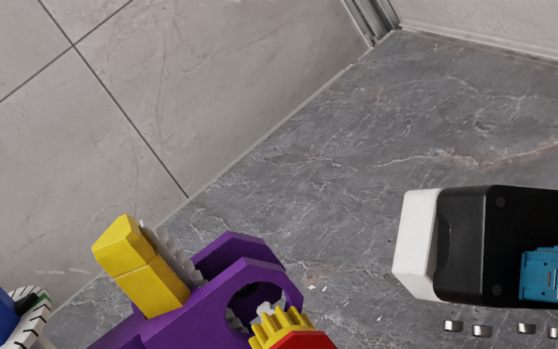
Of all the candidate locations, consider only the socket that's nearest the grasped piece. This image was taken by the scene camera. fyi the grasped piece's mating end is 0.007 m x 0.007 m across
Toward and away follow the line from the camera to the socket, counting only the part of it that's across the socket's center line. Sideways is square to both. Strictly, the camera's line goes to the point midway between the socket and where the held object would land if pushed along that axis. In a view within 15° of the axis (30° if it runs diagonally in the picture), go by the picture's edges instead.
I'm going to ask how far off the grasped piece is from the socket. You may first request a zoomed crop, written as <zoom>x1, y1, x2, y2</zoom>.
<zoom>210, 249, 310, 349</zoom>
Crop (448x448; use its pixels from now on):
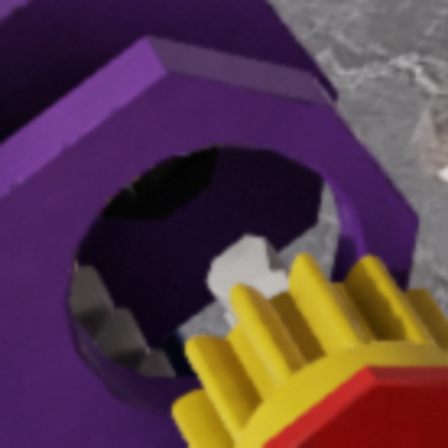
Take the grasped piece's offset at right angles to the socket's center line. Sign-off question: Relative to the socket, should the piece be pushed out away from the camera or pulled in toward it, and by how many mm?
In toward the camera, 2.6 mm
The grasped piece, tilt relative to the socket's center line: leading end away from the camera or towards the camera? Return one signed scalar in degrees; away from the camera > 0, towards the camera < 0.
-1
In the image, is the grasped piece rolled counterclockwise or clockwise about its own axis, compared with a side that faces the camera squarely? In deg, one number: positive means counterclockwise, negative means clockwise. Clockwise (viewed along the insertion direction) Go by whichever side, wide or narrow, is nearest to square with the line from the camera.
7
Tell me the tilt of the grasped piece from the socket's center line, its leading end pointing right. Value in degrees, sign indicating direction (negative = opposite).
-1
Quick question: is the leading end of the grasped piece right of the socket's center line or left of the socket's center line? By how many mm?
3.1 mm right
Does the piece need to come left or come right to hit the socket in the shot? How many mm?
Left, 3.1 mm
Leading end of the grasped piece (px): [241, 262]
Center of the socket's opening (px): [145, 152]
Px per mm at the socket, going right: 9.9
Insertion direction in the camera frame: [-0.28, -0.35, 0.89]
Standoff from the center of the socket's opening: 22.5 mm
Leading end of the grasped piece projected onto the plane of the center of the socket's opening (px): [183, 156]
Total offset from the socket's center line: 4.0 mm
